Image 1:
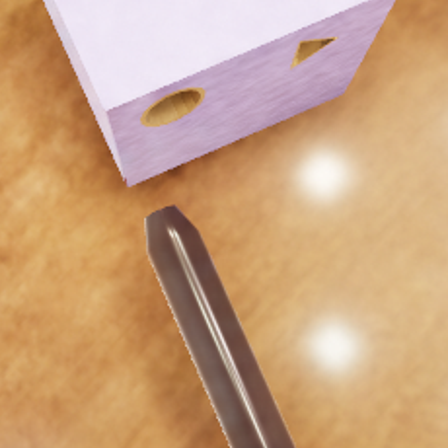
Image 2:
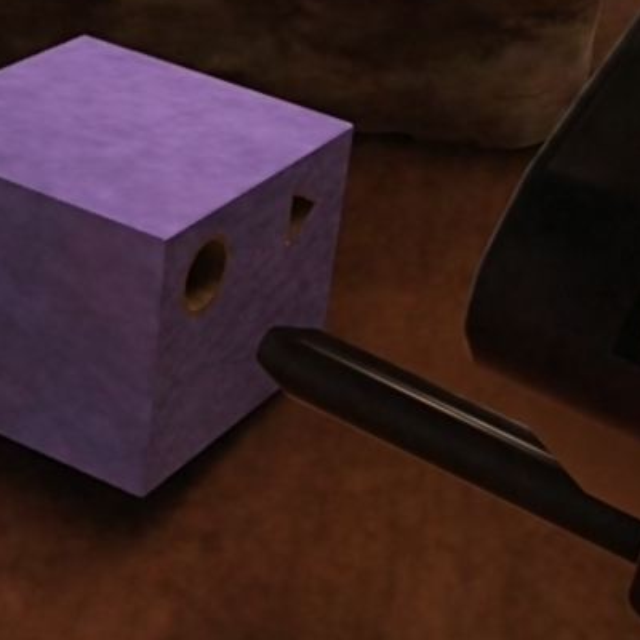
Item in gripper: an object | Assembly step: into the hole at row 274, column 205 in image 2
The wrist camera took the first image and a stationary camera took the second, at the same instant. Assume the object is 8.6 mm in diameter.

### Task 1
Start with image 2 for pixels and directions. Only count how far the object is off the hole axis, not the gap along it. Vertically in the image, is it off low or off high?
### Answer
Low

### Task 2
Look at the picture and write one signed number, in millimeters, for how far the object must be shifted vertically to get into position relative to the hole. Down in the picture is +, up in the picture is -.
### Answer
-5 mm

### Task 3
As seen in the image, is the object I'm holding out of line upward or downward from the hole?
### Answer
downward

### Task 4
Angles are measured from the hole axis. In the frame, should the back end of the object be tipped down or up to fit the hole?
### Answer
up

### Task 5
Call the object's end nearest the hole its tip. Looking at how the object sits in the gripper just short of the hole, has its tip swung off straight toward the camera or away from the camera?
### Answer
Its tip has swung 2° toward the camera.

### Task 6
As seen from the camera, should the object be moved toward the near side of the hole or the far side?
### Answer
far

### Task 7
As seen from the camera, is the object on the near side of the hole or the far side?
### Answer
near

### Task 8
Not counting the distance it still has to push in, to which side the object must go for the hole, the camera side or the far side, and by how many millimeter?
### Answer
To the far side, 7 mm.
